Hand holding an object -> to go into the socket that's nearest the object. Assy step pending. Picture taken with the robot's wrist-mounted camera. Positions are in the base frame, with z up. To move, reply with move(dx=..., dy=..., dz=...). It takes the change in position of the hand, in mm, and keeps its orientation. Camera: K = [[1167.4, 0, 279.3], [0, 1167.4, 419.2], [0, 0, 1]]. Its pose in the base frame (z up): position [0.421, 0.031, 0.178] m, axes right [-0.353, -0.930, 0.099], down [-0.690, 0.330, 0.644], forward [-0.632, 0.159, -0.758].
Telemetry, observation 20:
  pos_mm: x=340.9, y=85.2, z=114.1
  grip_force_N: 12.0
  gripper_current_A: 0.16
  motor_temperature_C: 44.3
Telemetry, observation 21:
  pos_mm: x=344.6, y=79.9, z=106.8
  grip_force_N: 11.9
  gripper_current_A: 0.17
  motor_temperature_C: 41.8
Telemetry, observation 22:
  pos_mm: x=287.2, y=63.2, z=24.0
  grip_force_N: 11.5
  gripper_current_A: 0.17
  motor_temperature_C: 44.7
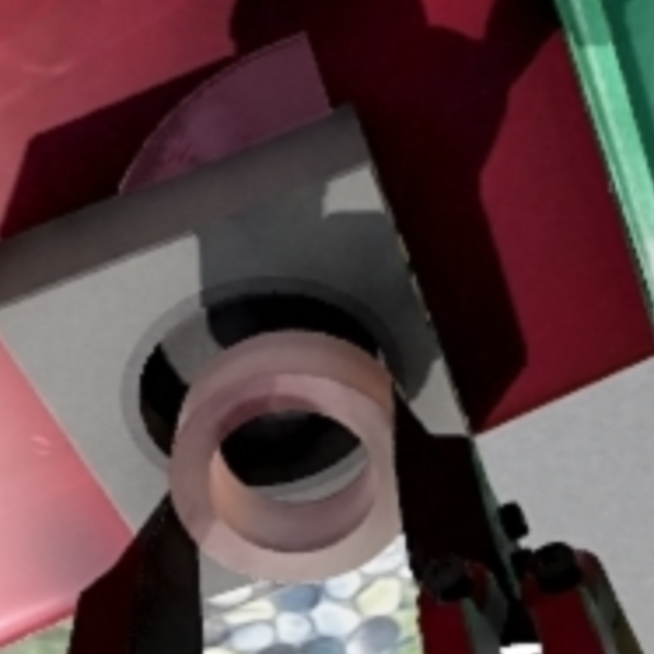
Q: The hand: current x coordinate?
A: 287.2 mm

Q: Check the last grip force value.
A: 11.5 N

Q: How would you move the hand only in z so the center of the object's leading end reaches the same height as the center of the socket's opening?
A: move(dx=0.0, dy=0.0, dz=-6.8)

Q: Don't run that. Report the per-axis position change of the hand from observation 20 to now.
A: x=-53.7, y=-22.0, z=-90.1
